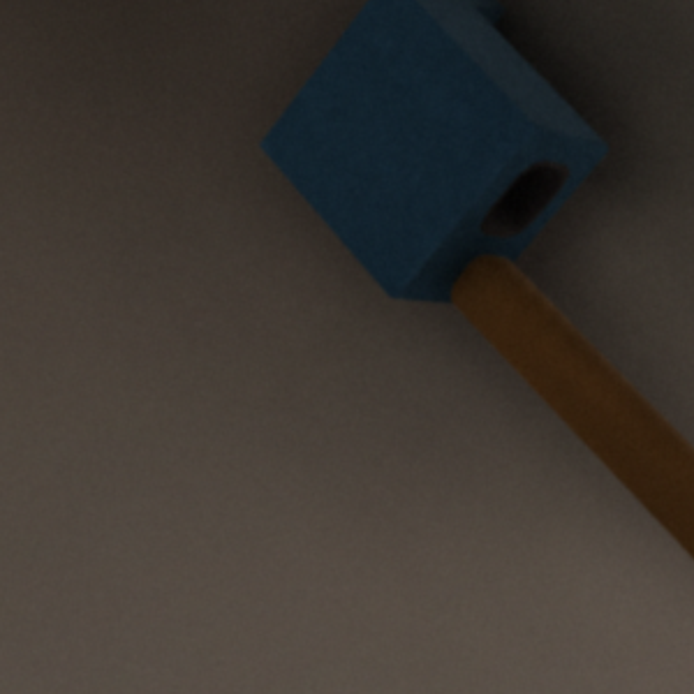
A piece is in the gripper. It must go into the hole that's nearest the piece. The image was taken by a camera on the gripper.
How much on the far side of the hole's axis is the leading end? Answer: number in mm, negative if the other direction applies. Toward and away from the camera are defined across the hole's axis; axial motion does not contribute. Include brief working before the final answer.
Leading end at (475, 276), hole at (525, 199)
Gap along the axis ≈ 1.3 mm
Pushed straight in, it lands at (468, 267)
Its miss has a component of 11.3 px farther from the camera
Scale that way ≈ 3.86 px/mm
Offset = 11.3 / 3.86 = 2.9 mm
Final answer: 2.9
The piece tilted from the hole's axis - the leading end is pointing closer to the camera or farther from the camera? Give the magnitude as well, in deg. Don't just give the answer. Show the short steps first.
Leading end at (475, 276)
30 mm back along its center line: (661, 469)
If it were straight, that would be at (659, 482)
The difference has a component of 7.0 px closer to the camera
At about 2.48 px/mm, that's 7.0 / 2.48 = 2.8 mm
Its back end leans asin(2.8 / 30) = 5° that way, so its leading end points farther from the camera
Final answer: 5° farther
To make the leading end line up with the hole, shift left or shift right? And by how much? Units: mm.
9.2 mm right
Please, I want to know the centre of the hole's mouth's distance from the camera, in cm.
17.5 cm
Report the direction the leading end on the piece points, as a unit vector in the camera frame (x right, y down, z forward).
[-0.62, -0.66, 0.43]
